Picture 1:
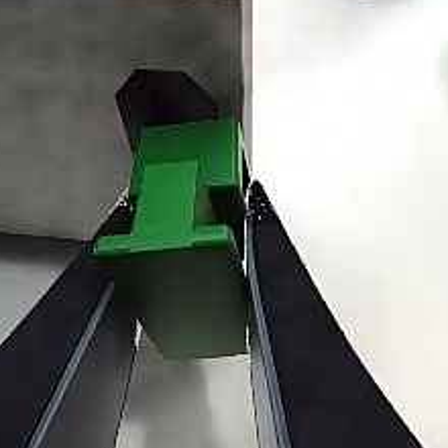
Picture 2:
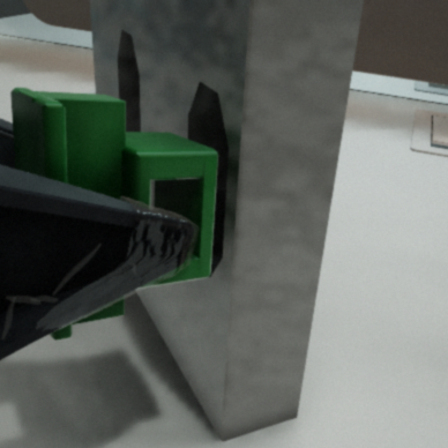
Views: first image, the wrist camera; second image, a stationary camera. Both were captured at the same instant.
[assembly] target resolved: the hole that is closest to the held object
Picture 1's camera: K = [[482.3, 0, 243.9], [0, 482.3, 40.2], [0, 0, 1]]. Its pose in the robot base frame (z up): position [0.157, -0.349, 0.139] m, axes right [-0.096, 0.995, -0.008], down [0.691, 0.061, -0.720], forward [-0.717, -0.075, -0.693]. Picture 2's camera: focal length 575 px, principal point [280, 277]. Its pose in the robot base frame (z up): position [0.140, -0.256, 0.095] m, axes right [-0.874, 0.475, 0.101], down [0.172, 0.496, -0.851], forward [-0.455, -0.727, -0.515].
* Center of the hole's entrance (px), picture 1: [172, 133]
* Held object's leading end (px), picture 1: [200, 159]
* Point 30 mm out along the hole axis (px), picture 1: [141, 257]
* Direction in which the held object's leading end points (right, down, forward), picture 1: [-0.02, -0.62, 0.79]
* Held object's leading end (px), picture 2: [192, 203]
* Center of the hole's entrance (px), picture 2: [205, 185]
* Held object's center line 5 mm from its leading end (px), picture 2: [171, 205]
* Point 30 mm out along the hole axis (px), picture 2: [74, 199]
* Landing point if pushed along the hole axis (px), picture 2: [218, 200]
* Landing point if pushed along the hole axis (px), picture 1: [204, 136]
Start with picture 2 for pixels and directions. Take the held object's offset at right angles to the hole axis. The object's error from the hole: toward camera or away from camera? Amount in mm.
Toward camera, 7 mm.
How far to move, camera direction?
7 mm away from the camera.
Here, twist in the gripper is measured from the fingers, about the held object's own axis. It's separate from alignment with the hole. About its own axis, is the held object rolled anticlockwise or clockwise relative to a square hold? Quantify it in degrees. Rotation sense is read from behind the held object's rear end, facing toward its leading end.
Anticlockwise, 8°
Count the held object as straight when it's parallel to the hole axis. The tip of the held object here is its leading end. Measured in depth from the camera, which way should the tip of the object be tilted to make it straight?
Toward the camera
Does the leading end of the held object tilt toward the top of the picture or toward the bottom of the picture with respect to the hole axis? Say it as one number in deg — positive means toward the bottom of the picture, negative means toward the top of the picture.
3
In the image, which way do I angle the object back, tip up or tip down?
Tip up
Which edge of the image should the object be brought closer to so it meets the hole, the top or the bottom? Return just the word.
top
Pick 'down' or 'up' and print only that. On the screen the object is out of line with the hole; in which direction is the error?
down
